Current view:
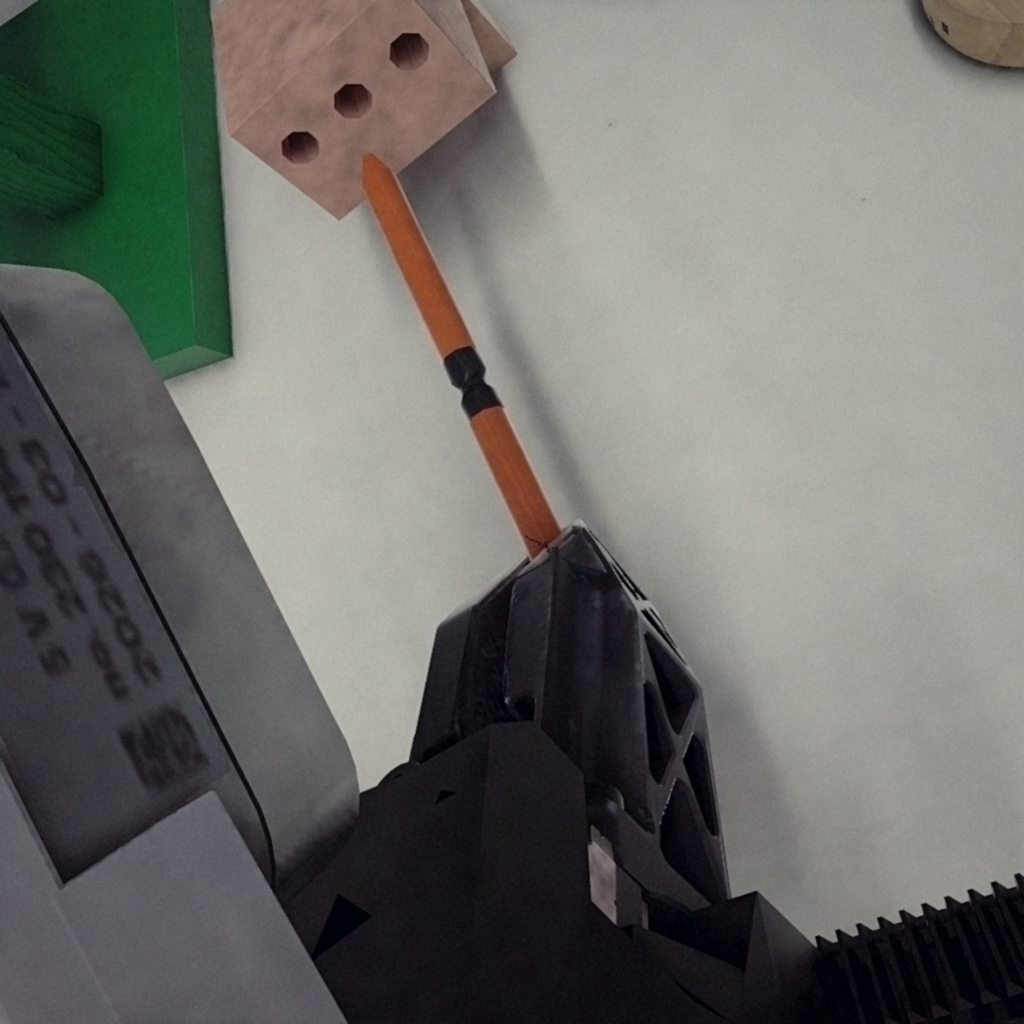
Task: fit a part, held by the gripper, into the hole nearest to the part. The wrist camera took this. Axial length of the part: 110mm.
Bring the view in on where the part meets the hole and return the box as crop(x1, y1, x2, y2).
crop(250, 80, 500, 330)
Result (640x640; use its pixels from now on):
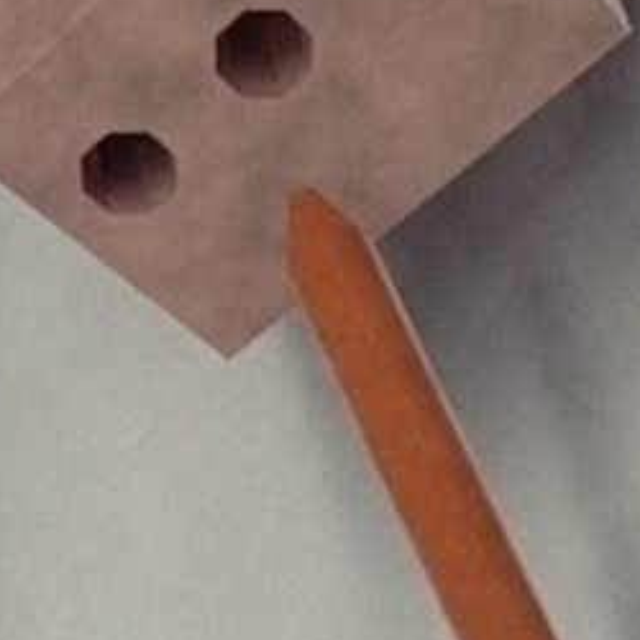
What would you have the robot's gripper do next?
Swing the part's tail end 8° left and 11° to the near side, pivoting on its leading end. Then slide it straight in.
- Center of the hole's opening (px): (264, 54)
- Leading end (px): (302, 199)
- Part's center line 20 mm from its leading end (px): (394, 399)
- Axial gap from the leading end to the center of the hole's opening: 19 mm
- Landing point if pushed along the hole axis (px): (263, 52)
